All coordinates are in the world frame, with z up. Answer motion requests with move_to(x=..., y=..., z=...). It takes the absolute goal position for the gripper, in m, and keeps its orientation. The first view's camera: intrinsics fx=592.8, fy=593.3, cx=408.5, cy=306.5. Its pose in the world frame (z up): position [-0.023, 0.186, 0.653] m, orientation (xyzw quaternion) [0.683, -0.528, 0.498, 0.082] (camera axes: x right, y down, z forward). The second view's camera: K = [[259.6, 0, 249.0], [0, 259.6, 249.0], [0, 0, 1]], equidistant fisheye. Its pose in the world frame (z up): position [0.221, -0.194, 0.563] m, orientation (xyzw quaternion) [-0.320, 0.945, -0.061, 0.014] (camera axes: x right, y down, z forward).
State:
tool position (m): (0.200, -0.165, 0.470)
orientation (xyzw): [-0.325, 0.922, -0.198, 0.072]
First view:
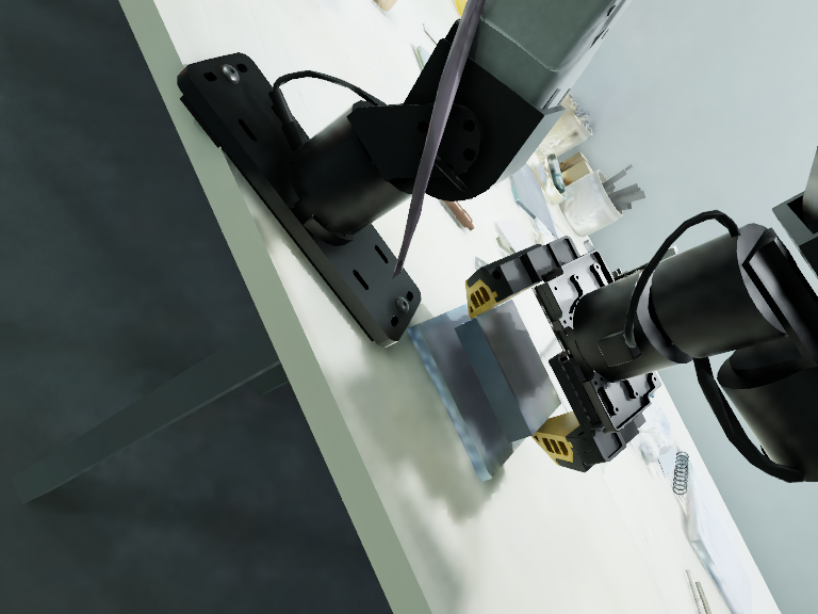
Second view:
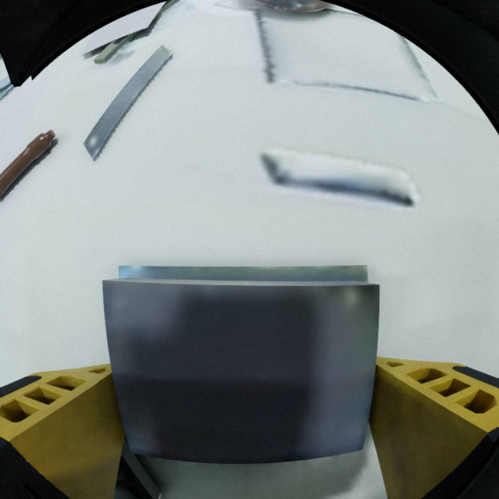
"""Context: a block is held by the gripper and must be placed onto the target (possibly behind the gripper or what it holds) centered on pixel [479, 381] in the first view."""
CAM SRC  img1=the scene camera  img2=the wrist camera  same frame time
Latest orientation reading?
[-0.325, 0.922, -0.198, 0.072]
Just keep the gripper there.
move_to(x=0.200, y=-0.165, z=0.470)
